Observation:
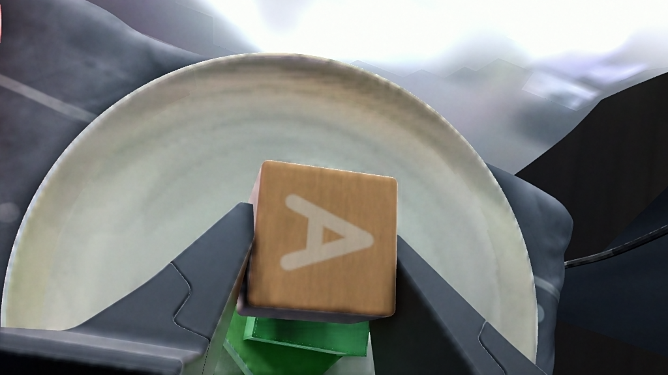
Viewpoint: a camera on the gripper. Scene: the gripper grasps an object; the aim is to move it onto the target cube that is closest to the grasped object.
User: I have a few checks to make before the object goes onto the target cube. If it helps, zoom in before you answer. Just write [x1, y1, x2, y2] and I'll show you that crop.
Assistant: [130, 55, 450, 375]
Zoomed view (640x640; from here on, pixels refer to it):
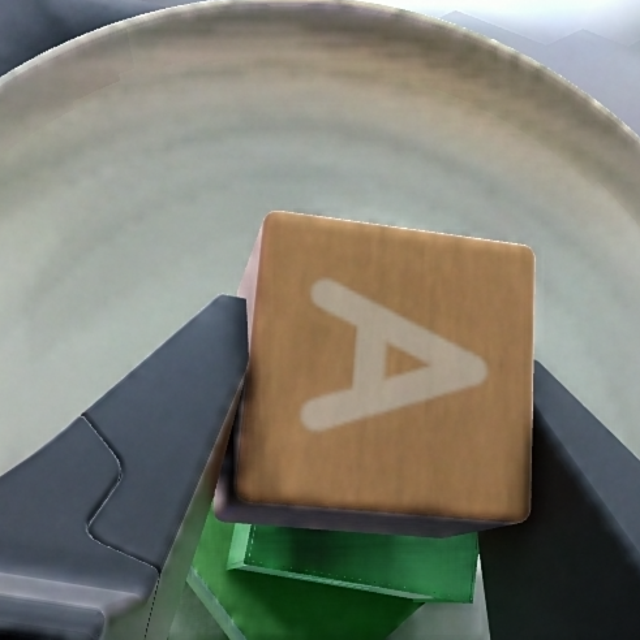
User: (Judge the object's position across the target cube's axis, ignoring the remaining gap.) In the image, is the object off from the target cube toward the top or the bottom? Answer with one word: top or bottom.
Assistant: top
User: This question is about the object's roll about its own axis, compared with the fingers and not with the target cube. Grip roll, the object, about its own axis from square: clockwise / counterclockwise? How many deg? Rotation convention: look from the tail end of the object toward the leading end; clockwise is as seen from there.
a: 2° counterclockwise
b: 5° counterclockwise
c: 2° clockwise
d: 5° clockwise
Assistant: b
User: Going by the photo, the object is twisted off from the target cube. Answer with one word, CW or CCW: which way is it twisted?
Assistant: CCW
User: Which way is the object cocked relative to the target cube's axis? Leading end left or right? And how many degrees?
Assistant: 0°
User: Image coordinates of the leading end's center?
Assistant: (342,411)
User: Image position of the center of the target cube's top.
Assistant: (379,466)
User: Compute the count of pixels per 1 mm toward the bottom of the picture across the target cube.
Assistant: 7.5
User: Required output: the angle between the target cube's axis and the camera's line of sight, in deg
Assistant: 14
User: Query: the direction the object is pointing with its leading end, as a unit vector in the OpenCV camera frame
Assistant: [-0.25, 0.29, 0.92]
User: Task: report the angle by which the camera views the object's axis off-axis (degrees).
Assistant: 15
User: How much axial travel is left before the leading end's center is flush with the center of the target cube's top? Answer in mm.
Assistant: Can't tell exactly when looking along the axis: roughly 4 to 19 mm. A look from the side would help.
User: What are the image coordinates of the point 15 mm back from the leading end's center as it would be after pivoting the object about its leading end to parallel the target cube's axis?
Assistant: (367,389)
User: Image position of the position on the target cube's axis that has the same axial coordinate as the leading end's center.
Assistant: (398,455)
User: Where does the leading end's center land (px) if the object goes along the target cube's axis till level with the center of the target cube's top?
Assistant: (326,424)
